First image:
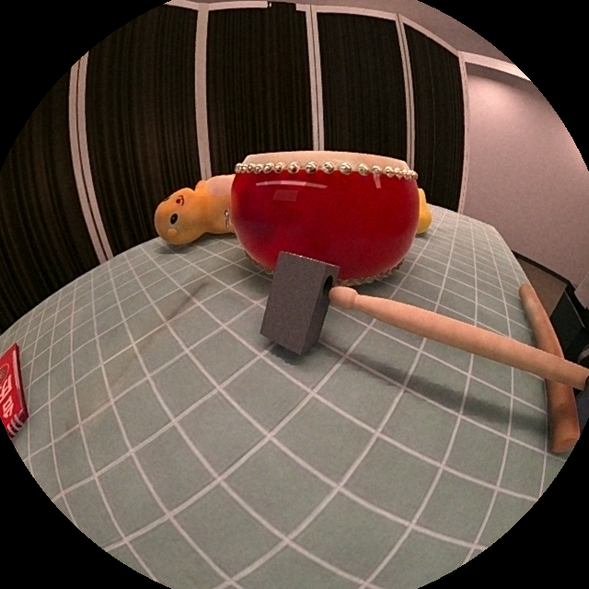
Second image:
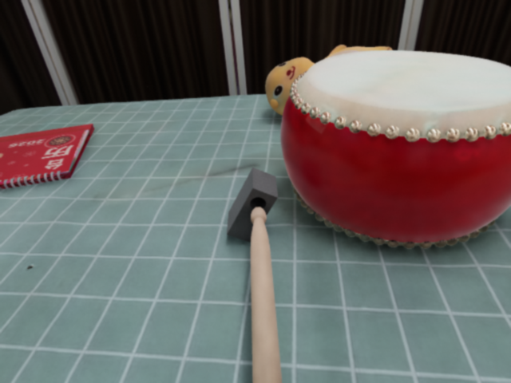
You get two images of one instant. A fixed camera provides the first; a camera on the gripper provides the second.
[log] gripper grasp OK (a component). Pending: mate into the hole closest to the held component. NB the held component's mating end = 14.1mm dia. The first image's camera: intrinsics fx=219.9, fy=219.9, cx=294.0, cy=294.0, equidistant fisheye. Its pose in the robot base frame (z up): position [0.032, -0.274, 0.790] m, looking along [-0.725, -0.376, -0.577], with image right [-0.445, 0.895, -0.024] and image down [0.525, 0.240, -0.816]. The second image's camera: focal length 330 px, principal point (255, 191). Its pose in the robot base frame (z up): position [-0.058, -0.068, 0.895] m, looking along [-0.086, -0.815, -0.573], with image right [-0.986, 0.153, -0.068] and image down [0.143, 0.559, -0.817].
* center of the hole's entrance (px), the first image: (327, 285)
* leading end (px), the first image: (330, 293)
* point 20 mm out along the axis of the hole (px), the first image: (355, 295)
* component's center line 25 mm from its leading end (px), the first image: (365, 304)
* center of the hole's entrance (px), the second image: (258, 203)
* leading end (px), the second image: (258, 209)
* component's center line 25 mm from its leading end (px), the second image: (259, 226)
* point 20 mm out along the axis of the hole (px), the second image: (258, 217)
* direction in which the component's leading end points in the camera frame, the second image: [-0.03, -0.55, 0.83]
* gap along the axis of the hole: 2 mm
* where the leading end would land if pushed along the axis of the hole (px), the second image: (258, 208)
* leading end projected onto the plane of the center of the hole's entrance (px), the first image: (327, 292)

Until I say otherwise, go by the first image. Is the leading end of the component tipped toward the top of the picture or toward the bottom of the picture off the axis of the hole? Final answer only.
down

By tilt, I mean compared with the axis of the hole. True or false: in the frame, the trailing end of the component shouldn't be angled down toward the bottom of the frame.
False

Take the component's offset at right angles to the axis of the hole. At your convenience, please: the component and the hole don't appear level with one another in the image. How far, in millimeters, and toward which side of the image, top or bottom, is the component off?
Toward the bottom, 4 mm

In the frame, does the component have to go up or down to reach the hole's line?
It has to go up in the frame.

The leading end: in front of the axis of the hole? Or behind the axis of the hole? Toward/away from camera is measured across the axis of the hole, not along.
behind

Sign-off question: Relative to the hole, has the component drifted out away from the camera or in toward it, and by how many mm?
Out away from the camera, 3 mm

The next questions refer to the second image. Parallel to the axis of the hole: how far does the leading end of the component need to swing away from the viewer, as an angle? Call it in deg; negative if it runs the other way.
-1.6

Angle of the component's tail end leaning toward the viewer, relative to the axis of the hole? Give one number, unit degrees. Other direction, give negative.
1.6
